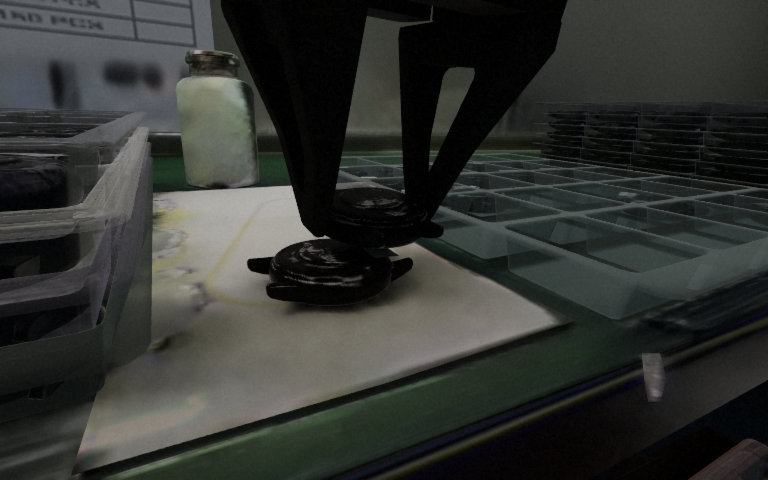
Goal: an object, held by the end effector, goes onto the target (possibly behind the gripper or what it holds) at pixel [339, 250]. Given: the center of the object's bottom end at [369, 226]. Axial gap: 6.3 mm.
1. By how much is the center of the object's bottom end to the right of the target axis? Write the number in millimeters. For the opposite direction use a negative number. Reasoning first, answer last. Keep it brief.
Leading end at [369, 226], target at [339, 250]
Gap along the axis ≈ 6.3 mm
Pushed straight on, it lands at [368, 242]
Its miss has a component of 29.1 px right
Scale that way ≈ 2.61 px/mm
Offset = 29.1 / 2.61 = 11.1 mm
So: 11.1

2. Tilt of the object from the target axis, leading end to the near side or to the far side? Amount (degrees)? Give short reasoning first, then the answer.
Leading end at [369, 226]
10 mm back along its center line: [371, 202]
If it were straight, that would be at [369, 201]
The difference has a component of 0.6 px to the near side
At about 0.58 px/mm, that's 0.6 / 0.58 = 1.0 mm
Its upper end leans asin(1.0 / 10) = 6° that way, so its leading end points to the far side
So: far side, 6°

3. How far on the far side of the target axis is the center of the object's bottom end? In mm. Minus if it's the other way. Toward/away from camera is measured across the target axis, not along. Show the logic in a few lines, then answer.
Leading end at [369, 226], target at [339, 250]
Gap along the axis ≈ 6.3 mm
Pushed straight on, it lands at [368, 242]
Its miss has a component of 9.3 px to the far side
Scale that way ≈ 0.85 px/mm
Offset = 9.3 / 0.85 = 10.9 mm
So: 10.9

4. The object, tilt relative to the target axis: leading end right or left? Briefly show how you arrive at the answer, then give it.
Leading end at [369, 226]
10 mm back along its center line: [371, 202]
If it were straight, that would be at [369, 201]
The difference has a component of 1.7 px right
At about 2.6 px/mm, that's 1.7 / 2.6 = 0.7 mm
Its upper end leans asin(0.7 / 10) = 4° that way, so its leading end points left
So: left

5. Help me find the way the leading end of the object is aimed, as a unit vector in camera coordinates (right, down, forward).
[-0.11, 0.91, 0.40]

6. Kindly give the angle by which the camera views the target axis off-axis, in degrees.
70°

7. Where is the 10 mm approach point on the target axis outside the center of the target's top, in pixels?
[339, 224]
